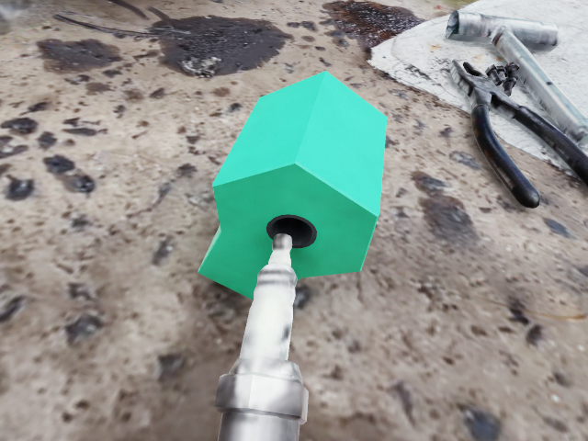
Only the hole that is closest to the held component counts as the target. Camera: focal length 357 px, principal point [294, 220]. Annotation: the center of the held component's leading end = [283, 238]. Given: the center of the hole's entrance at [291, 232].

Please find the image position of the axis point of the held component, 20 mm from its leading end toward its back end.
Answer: [272, 303]
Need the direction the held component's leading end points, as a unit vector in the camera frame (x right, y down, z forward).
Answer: [0.12, -0.83, 0.55]
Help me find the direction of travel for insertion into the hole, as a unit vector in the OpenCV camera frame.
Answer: [0.21, -0.73, 0.65]
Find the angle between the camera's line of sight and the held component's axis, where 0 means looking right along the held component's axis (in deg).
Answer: 60
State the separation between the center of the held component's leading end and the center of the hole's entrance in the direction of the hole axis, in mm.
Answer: 2.7
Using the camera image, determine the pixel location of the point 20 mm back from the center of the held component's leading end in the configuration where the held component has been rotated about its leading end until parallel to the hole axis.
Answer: [264, 297]
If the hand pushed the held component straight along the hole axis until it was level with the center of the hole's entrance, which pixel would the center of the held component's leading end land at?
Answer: [285, 231]
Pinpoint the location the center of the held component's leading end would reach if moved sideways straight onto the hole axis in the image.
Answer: [289, 239]
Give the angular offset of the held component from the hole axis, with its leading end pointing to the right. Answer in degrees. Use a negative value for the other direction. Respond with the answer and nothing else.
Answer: -7
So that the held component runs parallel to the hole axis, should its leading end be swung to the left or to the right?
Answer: right
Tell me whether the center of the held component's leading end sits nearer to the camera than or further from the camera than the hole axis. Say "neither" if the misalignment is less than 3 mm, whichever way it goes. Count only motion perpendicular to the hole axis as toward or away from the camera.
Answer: neither
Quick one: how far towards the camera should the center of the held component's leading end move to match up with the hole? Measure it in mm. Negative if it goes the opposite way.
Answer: 0.4
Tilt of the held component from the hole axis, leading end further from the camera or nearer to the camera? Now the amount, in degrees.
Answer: 7 degrees nearer
